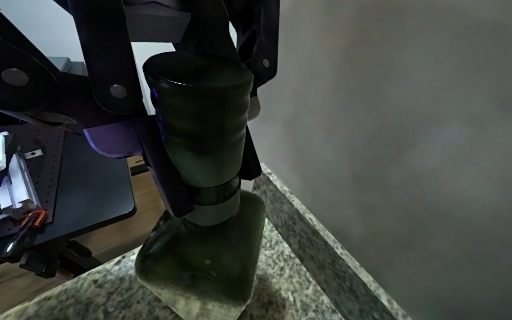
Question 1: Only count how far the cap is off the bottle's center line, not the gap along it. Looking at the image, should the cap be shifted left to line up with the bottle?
No

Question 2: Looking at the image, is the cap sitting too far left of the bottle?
Yes

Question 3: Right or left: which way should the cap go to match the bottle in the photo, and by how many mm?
Right, 0.8 mm

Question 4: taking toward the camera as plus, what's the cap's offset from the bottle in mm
-1.6 mm
